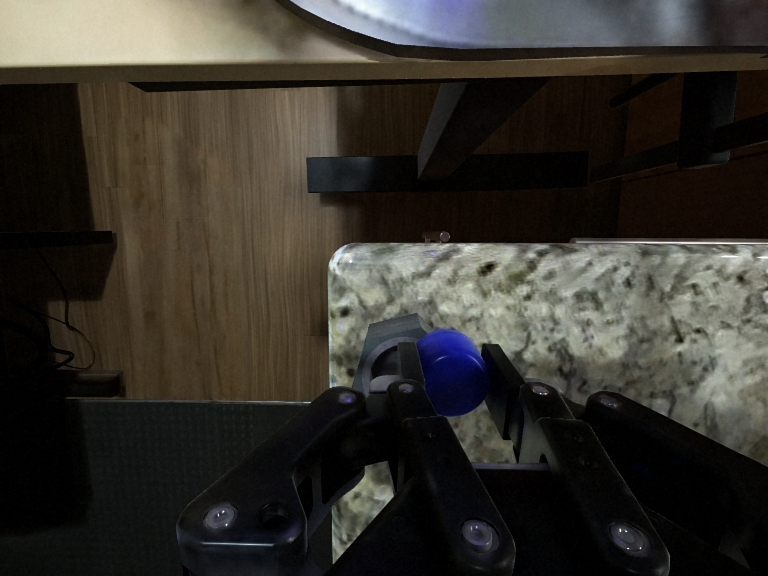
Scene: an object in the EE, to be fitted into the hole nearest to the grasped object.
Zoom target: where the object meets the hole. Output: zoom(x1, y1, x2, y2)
zoom(370, 220, 590, 440)
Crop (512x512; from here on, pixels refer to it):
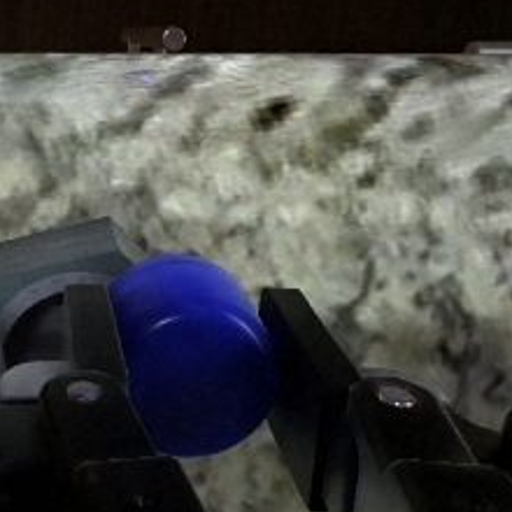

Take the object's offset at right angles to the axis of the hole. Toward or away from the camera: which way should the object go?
Away from the camera

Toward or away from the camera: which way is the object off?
Toward the camera

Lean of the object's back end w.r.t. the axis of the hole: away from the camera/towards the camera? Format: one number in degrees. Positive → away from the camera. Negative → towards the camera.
7

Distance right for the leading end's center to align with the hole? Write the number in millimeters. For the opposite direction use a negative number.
-19

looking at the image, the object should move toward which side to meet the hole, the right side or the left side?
the left side

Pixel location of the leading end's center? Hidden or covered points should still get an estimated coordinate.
(172, 328)

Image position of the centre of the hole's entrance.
(81, 369)

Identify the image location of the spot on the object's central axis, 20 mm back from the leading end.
(192, 381)

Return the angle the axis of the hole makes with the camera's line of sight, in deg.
22°

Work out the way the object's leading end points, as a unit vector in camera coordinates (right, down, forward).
[-0.02, -0.26, 0.97]

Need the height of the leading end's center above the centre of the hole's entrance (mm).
4 mm

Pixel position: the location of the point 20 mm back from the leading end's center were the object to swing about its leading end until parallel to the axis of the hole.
(188, 368)

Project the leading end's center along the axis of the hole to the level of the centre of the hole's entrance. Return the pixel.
(170, 322)
